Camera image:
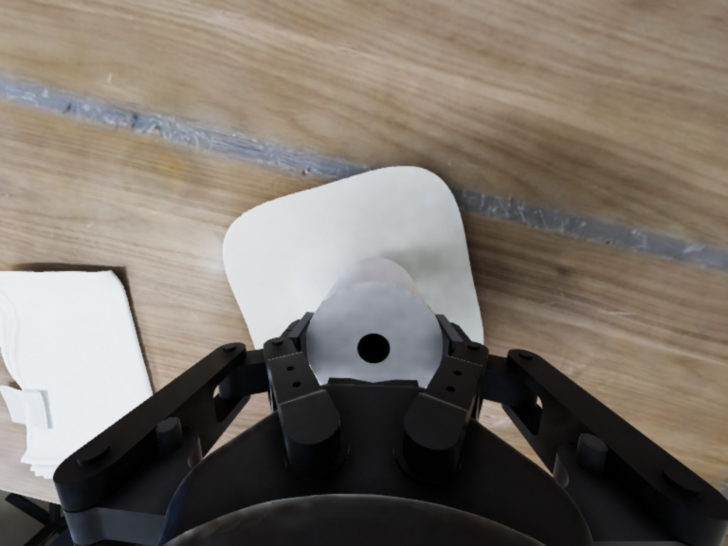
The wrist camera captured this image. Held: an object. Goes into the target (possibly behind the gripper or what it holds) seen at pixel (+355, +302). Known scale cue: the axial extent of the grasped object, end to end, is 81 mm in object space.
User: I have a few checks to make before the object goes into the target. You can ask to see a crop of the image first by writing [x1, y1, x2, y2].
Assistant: [130, 60, 580, 510]
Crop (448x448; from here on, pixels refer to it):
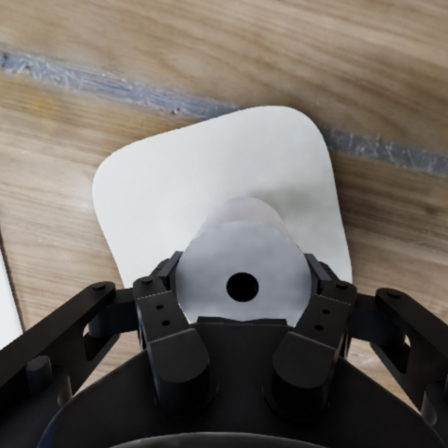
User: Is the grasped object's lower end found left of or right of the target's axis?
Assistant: Right
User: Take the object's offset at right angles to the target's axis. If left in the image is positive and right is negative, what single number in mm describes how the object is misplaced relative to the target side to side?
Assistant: -16 mm
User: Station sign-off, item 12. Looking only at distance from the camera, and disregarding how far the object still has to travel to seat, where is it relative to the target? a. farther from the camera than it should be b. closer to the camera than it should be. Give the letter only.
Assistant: b
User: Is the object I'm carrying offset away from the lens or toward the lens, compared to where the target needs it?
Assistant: It's offset toward the lens.
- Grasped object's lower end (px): (243, 237)
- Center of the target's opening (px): (224, 241)
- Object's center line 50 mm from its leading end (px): (242, 262)
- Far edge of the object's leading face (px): (238, 275)
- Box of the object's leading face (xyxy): [202, 196, 285, 276]
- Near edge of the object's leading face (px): (248, 196)
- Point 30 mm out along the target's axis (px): (221, 252)
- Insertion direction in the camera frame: [0.04, -0.18, 0.98]
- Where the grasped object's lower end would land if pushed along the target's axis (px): (243, 232)
